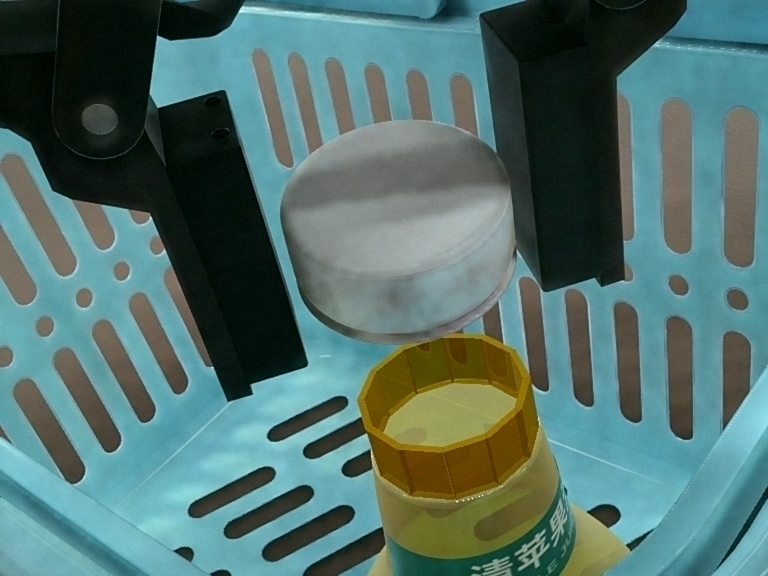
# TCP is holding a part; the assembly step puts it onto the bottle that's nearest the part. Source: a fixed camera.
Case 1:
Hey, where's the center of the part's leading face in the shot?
(405, 260)

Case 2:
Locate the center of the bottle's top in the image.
(442, 388)

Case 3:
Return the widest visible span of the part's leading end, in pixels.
222 px

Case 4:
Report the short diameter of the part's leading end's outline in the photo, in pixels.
158 px

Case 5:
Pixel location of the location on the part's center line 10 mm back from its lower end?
(398, 219)

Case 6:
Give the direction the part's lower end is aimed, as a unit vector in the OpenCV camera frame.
[0.14, 0.67, 0.73]

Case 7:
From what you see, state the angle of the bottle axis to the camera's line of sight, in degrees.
49 degrees

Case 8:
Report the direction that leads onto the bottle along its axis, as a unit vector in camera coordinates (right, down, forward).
[0.22, 0.79, 0.57]

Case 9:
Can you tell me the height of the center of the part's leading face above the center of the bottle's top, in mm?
27.4 mm

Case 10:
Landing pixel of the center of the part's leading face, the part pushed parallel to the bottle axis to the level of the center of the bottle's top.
(434, 375)

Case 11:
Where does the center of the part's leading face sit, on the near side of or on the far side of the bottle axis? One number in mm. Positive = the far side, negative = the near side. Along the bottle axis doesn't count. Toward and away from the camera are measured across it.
4.2

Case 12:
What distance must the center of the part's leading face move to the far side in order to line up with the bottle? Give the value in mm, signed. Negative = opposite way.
-4.2

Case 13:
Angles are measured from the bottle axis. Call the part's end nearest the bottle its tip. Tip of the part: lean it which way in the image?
Right

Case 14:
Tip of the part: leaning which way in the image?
Left

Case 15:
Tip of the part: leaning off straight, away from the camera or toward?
Away

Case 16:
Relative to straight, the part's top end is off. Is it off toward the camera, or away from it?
toward

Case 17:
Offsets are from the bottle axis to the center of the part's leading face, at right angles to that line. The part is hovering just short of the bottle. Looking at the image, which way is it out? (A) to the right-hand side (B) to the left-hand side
B

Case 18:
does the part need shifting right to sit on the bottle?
yes
